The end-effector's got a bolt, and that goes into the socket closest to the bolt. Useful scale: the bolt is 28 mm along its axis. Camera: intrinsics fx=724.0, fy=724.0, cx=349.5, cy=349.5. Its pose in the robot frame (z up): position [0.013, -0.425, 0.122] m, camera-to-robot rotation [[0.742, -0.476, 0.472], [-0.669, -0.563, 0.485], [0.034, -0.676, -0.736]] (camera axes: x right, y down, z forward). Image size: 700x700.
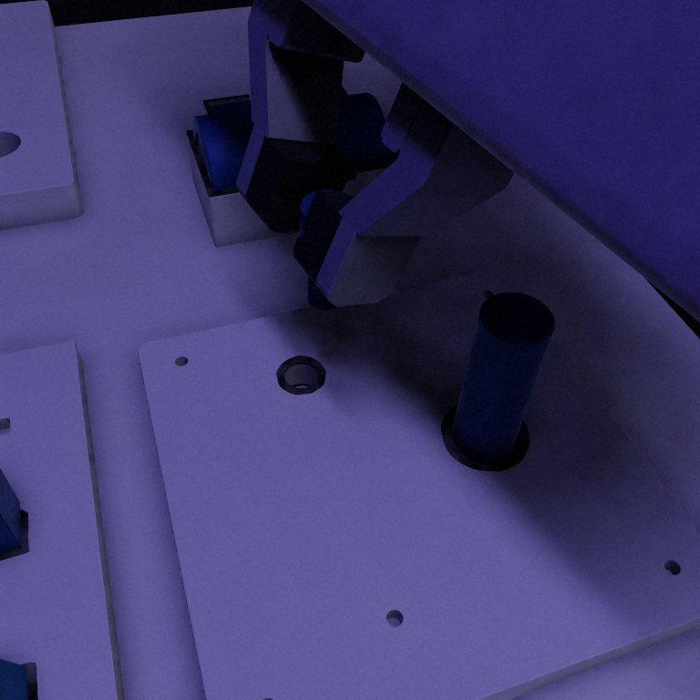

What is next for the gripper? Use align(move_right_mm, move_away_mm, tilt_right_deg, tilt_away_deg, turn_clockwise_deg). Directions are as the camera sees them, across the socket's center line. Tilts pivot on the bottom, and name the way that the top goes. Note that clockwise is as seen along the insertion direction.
align(-5.8, -3.5, -2, 2, 0)
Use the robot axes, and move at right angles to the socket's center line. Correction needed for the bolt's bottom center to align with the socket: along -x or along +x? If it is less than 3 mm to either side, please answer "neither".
-x
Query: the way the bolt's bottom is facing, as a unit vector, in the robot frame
[-0.01, 0.04, -1.00]
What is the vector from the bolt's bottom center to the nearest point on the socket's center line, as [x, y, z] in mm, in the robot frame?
[-6.6, 1.0, 0.0]
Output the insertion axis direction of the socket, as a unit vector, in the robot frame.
[0.00, 0.00, -1.00]
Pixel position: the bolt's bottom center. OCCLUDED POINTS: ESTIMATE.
(323, 299)
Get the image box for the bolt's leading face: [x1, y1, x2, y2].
[307, 288, 340, 311]
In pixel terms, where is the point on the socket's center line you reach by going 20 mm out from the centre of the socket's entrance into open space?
(300, 320)
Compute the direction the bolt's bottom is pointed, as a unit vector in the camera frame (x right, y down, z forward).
[-0.07, 0.66, 0.75]
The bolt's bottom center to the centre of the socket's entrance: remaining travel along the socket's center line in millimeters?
23.7 mm
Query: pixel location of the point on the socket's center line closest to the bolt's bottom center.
(299, 309)
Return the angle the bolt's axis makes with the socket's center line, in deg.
2 deg
